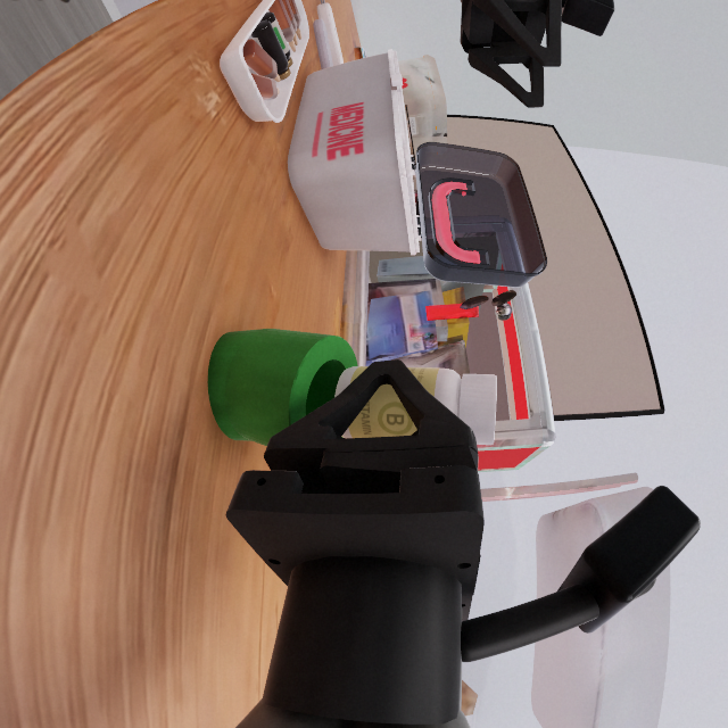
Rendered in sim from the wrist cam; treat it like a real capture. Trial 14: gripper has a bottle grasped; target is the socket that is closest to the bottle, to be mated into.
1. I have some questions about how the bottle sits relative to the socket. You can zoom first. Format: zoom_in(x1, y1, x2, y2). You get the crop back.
zoom_in(250, 230, 550, 530)
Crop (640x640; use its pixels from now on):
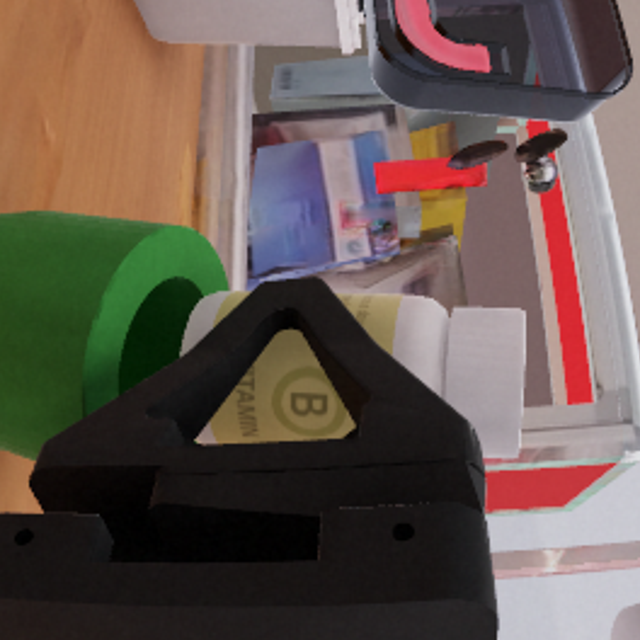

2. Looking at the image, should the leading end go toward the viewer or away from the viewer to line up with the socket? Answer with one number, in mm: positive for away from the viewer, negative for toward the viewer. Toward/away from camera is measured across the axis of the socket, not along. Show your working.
Leading end at [204, 369], socket at [168, 361]
Gap along the axis ≈ 4.1 mm
Pushed straight in, it lands at [189, 366]
Its miss has a component of 21.6 px away from the viewer
Scale that way ≈ 2.08 px/mm
Offset = 21.6 / 2.08 = 10.4 mm
Answer: -10.4

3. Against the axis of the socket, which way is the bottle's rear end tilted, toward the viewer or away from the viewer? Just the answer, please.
away

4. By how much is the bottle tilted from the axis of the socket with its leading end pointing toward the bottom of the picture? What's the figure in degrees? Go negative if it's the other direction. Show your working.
Leading end at [204, 369]
50 mm back along its center line: [411, 379]
If it were straight, that would be at [403, 409]
The difference has a component of 31.4 px toward the top of the picture
At about 4.52 px/mm, that's 31.4 / 4.52 = 6.9 mm
Its rear end leans asin(6.9 / 50) = 8° that way, so its leading end points toward the bottom of the picture
Answer: +8

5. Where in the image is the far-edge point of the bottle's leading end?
[229, 375]

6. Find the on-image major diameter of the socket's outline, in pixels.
171 px

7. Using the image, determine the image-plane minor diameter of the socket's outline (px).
87 px

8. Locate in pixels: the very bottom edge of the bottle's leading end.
[198, 443]

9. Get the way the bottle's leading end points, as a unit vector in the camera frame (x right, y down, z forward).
[-0.94, -0.02, 0.33]

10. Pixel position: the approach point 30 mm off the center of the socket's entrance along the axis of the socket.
[286, 386]

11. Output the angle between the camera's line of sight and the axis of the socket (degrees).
59°

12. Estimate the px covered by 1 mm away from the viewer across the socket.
2.2

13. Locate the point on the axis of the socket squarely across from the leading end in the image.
[183, 365]

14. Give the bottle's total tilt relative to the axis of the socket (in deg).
10°
